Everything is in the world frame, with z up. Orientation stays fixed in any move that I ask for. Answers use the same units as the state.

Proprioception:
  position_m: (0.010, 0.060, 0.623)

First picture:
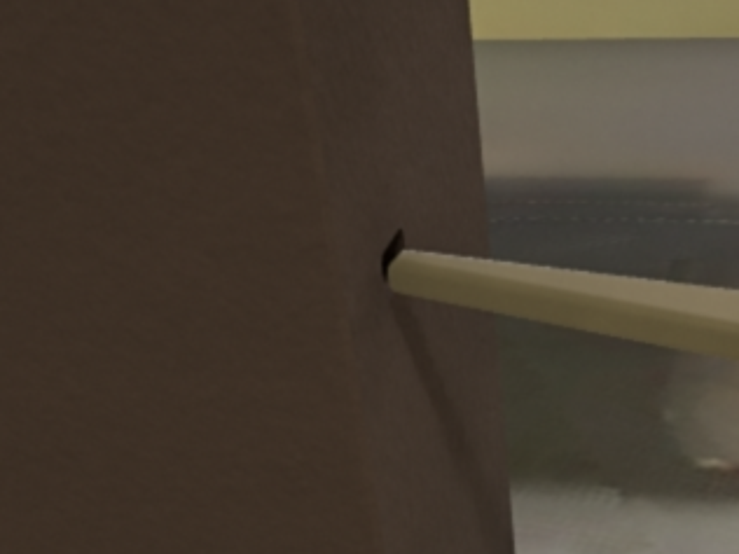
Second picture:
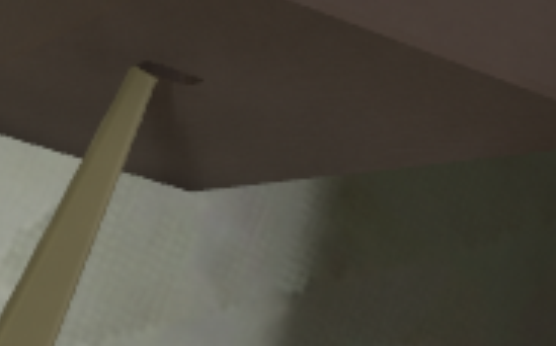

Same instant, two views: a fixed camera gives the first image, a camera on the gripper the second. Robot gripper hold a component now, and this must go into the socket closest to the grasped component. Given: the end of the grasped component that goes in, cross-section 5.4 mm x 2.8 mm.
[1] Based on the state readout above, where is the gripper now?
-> (0.010, 0.060, 0.623)
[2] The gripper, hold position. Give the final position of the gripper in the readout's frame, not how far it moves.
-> (0.010, 0.060, 0.623)
